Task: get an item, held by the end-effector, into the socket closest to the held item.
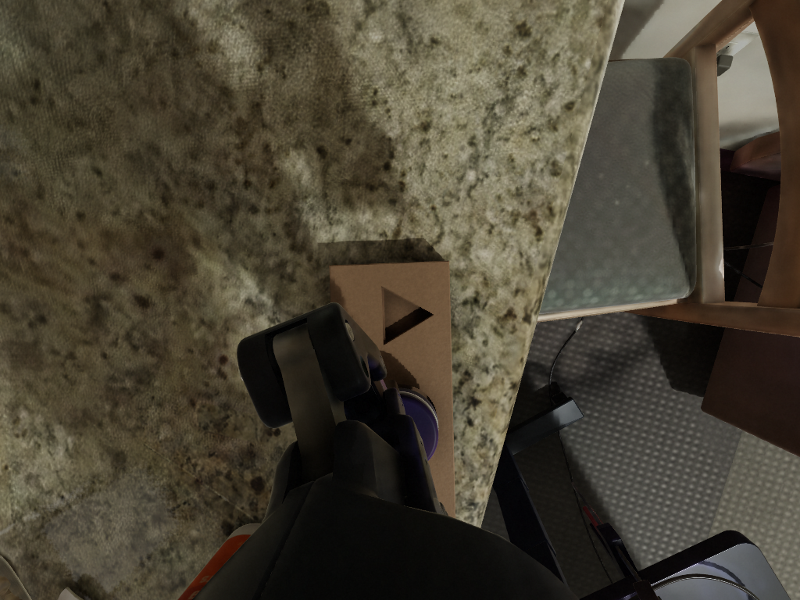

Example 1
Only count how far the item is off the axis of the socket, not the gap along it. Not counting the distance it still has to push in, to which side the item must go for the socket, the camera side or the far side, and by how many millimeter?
To the far side, 2.9 mm.
